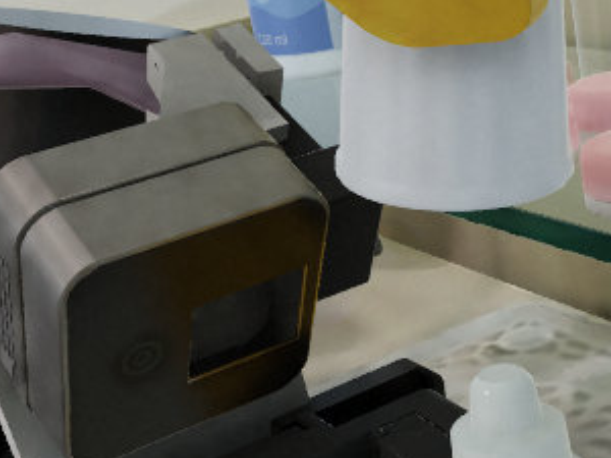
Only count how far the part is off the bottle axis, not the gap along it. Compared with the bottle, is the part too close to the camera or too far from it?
Too far
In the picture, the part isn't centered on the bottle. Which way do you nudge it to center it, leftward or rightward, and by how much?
Rightward, 1.4 mm
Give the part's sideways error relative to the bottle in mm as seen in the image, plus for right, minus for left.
-1.4 mm
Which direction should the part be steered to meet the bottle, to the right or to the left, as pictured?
It should be steered to the right.
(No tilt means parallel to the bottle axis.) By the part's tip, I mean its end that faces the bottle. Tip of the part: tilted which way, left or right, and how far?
8° to the left
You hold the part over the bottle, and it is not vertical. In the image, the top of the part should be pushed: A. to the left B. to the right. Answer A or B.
A
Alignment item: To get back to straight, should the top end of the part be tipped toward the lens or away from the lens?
The top end should be tipped 3° away from the lens.
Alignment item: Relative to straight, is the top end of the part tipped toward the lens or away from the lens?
The top end is tipped 3° toward the lens.
